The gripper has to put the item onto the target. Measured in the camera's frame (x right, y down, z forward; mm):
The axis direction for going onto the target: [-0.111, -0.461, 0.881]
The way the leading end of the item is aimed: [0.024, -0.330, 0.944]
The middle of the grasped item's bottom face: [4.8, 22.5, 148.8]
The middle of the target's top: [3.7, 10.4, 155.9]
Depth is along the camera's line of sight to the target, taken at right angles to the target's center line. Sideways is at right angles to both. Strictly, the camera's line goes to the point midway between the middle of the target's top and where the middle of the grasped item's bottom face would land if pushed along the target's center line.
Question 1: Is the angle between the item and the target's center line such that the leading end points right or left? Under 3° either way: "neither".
right
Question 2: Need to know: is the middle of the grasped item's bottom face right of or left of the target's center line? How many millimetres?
left, 2 mm
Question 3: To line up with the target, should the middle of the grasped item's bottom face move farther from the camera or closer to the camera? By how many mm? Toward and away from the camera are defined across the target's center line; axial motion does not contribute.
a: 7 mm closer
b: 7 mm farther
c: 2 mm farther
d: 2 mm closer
a
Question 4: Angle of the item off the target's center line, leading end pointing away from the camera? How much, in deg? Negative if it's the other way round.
10
